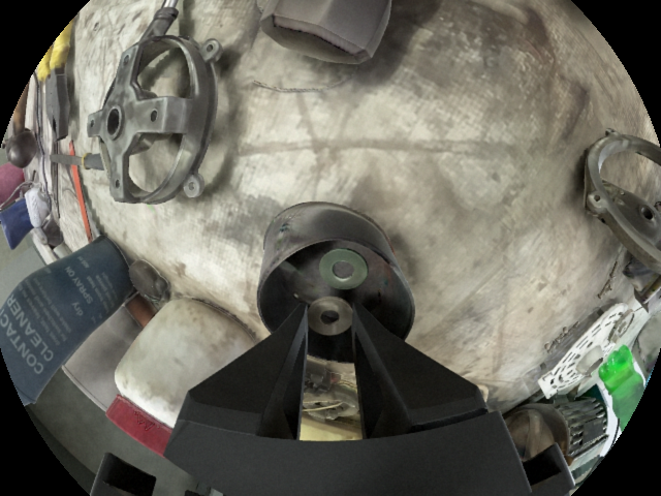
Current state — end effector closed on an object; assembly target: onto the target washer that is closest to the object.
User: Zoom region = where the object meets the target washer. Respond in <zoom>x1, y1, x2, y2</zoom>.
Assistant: <zoom>280, 190, 430, 340</zoom>
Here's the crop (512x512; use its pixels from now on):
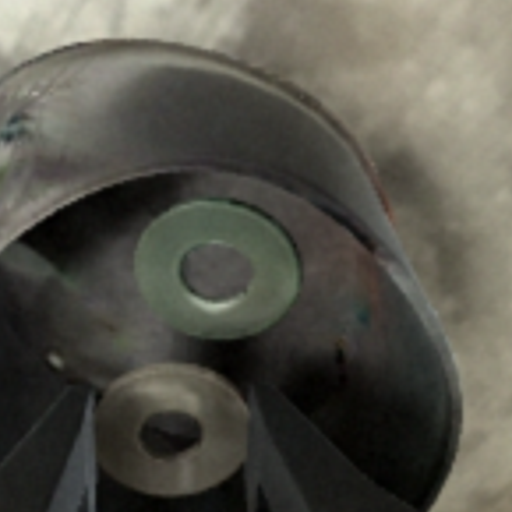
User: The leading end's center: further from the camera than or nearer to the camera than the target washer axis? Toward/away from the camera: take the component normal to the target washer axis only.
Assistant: further
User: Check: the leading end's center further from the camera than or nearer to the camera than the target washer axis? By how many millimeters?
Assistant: 13.3 mm further
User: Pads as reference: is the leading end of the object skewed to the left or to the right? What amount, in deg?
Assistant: Unclear from this view: probably between 35.0 degrees left and 25.0 degrees right. I'd look again from closer, or from another side.
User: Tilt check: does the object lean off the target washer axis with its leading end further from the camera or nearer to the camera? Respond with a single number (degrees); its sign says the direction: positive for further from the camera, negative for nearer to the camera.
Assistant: 8.8
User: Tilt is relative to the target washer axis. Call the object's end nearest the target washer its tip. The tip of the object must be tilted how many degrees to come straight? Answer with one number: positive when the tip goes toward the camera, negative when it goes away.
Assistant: +8.8°
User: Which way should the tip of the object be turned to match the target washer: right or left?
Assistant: Right
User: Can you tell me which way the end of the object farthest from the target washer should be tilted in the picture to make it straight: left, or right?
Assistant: Left
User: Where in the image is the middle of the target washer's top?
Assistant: (217, 275)
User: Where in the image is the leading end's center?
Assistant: (170, 428)
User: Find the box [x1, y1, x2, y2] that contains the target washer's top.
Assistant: [133, 201, 302, 341]
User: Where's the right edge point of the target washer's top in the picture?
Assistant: (300, 291)
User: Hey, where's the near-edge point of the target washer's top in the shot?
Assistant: (231, 202)
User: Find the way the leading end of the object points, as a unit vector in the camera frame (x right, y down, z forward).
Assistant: [-0.02, -0.37, 0.93]
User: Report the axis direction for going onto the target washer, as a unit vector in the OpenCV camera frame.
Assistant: [0.15, -0.49, 0.86]
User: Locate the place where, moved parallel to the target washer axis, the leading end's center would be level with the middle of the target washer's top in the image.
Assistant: (190, 336)
